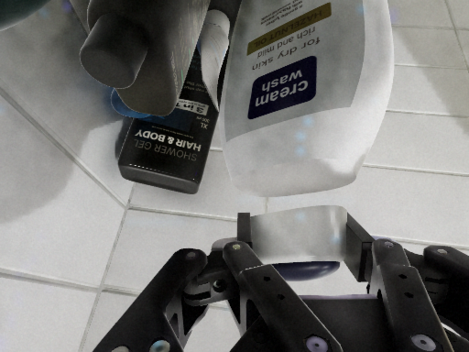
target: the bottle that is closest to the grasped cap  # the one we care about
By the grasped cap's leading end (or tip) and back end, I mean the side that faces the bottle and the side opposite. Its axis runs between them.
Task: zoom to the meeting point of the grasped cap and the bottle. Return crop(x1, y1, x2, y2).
crop(190, 102, 440, 352)
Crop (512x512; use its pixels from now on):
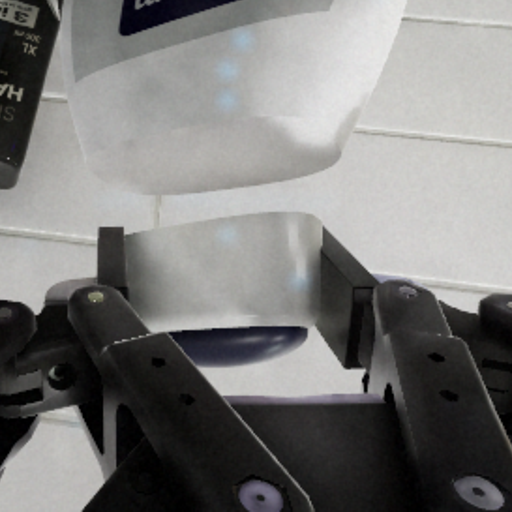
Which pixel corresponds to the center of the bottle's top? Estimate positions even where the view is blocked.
(203, 162)
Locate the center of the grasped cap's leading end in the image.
(209, 235)
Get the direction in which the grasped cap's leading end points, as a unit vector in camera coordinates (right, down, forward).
[-0.01, -0.93, 0.37]
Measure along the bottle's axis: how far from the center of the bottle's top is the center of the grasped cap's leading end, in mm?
6.7 mm
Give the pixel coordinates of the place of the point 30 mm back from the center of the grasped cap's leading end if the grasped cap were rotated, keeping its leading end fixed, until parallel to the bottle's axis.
(204, 346)
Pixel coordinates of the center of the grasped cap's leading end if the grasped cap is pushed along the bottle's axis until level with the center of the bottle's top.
(210, 212)
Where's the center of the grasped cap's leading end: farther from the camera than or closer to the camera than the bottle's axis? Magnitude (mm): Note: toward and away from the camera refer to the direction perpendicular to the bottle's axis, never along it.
farther, 31.7 mm
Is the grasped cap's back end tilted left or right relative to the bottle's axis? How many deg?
right, 7°
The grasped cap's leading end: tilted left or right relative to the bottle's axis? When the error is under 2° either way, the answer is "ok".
left
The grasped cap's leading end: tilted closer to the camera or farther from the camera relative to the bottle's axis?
closer
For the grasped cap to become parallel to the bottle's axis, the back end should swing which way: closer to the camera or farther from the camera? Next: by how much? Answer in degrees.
closer, 7°
